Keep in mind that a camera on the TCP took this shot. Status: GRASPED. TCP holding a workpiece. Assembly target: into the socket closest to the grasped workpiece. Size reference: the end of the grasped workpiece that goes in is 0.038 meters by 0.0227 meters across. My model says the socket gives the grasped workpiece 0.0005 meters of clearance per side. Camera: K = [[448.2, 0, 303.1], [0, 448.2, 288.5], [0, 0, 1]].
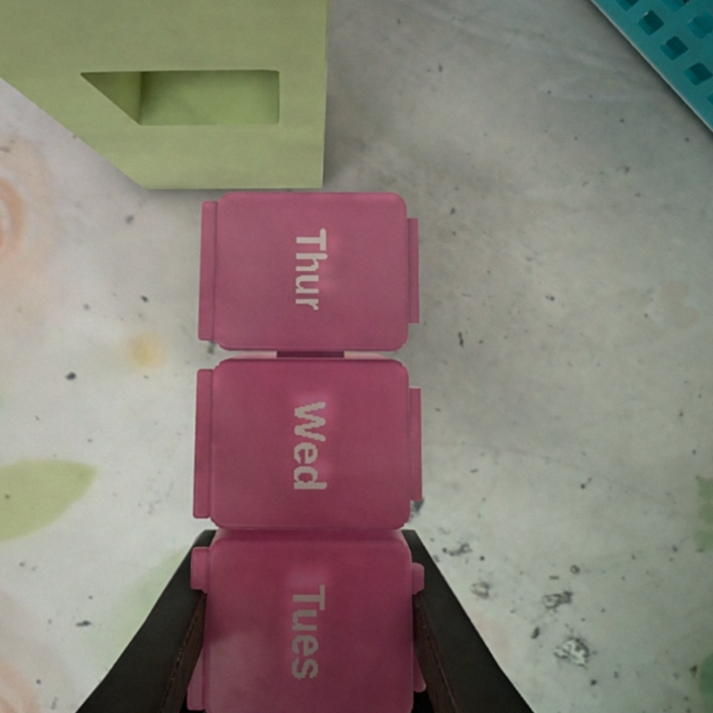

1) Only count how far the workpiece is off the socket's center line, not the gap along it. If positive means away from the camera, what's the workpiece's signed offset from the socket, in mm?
-9.8 mm
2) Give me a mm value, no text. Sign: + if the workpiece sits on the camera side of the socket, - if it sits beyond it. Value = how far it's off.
9.8
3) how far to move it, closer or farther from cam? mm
farther, 9.8 mm
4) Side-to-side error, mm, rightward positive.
24.0 mm
